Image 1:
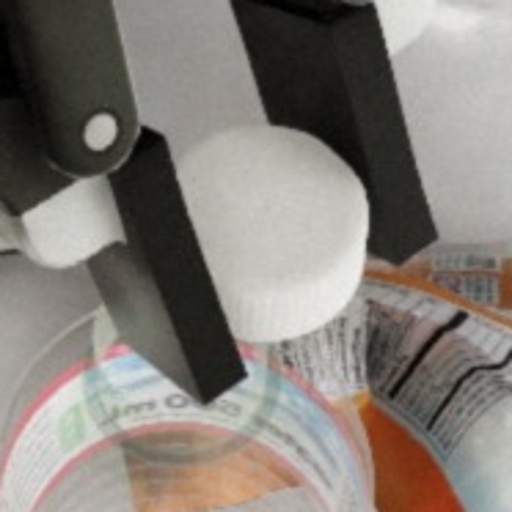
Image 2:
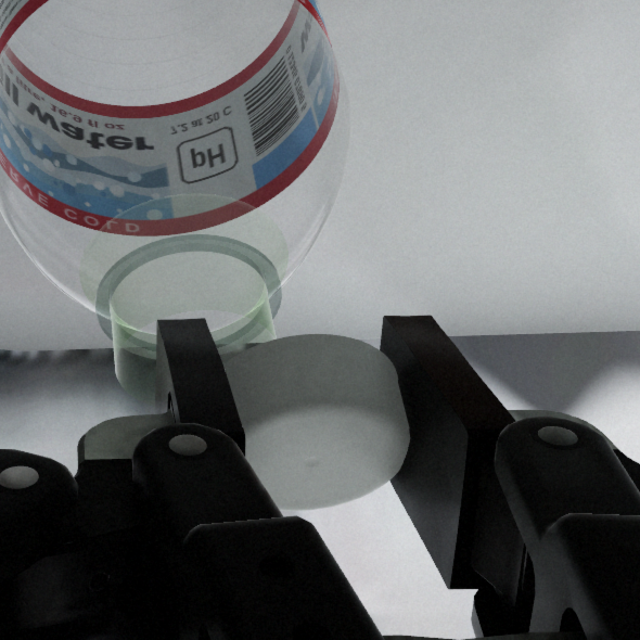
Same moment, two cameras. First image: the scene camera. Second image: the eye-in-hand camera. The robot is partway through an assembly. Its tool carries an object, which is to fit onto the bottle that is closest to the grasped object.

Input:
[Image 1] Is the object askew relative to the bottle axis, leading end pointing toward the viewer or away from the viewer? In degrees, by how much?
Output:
0°
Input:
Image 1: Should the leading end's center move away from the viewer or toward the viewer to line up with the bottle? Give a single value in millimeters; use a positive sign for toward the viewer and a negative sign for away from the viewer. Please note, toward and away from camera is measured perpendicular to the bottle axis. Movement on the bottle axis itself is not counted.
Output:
9.7
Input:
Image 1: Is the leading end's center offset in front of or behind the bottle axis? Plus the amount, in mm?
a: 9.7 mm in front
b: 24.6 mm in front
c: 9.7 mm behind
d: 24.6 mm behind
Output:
c
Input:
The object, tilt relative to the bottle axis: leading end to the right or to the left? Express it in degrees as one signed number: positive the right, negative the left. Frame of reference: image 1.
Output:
1
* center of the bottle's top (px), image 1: x=180, y=372
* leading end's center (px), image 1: x=258, y=251
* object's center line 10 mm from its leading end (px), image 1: x=261, y=210
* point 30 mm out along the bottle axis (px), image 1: x=180, y=262
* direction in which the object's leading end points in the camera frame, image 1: [0.10, 0.51, 0.85]
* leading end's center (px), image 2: x=299, y=395
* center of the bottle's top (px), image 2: x=188, y=305
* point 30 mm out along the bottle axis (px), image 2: x=211, y=475
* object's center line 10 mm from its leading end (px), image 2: x=310, y=455
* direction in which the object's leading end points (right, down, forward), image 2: [-0.03, -0.75, 0.66]
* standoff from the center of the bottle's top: 17.9 mm
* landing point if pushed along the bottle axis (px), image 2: x=280, y=299
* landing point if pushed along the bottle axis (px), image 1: x=252, y=317
